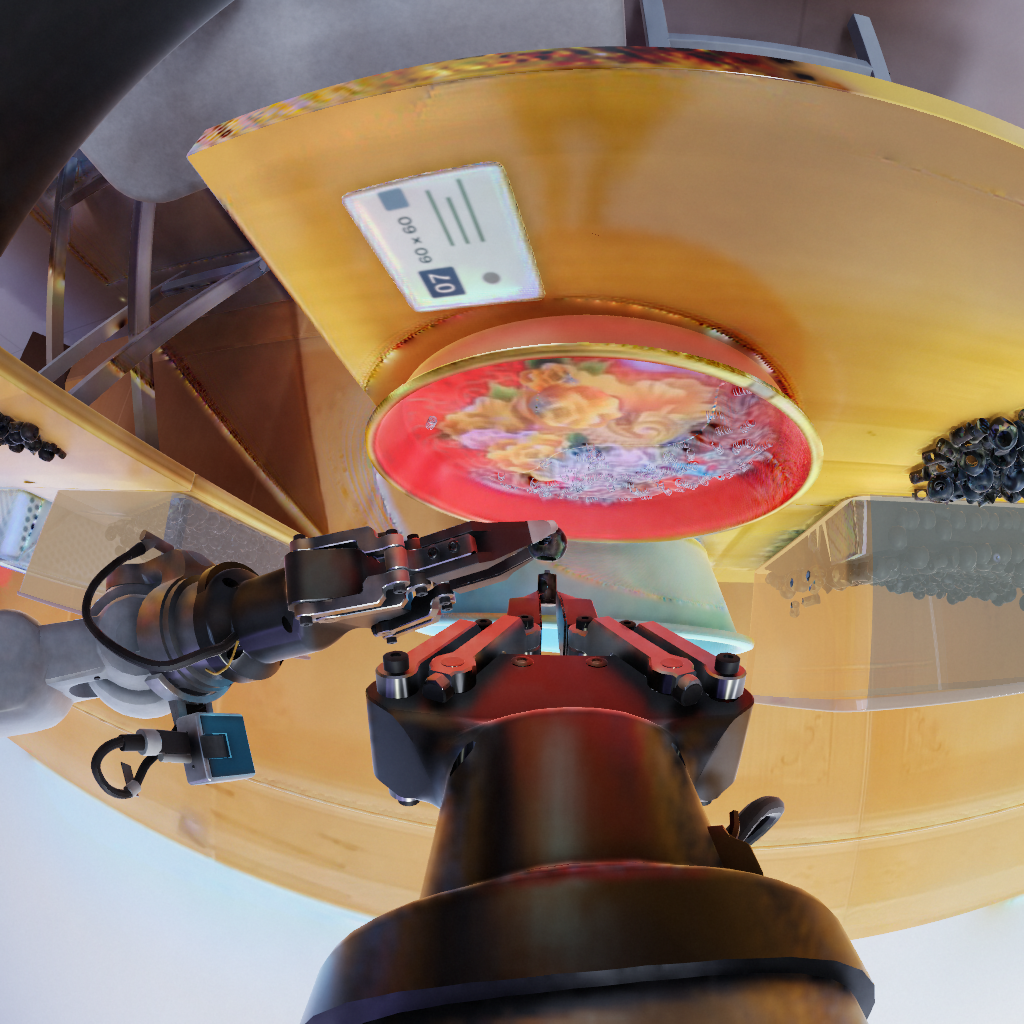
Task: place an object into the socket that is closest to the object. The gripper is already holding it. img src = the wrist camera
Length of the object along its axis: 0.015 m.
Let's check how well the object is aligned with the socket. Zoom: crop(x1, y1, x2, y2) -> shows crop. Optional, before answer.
crop(490, 520, 590, 620)
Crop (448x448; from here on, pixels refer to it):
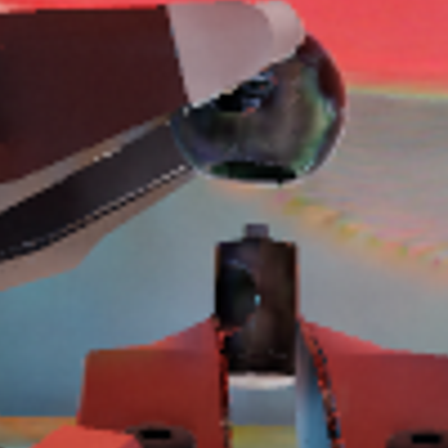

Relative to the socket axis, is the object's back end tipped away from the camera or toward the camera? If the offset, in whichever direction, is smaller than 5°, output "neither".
neither

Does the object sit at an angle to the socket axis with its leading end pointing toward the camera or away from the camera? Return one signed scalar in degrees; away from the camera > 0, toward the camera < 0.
0

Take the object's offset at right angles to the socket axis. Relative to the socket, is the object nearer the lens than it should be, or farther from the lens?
Nearer

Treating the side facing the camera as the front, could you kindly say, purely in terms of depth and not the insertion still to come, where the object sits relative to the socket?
In front of it

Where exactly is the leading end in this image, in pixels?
[256, 226]

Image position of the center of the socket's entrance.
[252, 172]

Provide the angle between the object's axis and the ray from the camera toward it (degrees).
78

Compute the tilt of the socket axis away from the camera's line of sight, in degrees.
77

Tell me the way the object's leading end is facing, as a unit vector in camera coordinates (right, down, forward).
[0.02, -0.95, 0.31]

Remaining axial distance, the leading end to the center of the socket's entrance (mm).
6.3 mm

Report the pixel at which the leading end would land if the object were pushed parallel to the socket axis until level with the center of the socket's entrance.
[261, 163]

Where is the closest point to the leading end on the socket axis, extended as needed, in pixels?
[247, 233]

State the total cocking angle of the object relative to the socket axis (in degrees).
4
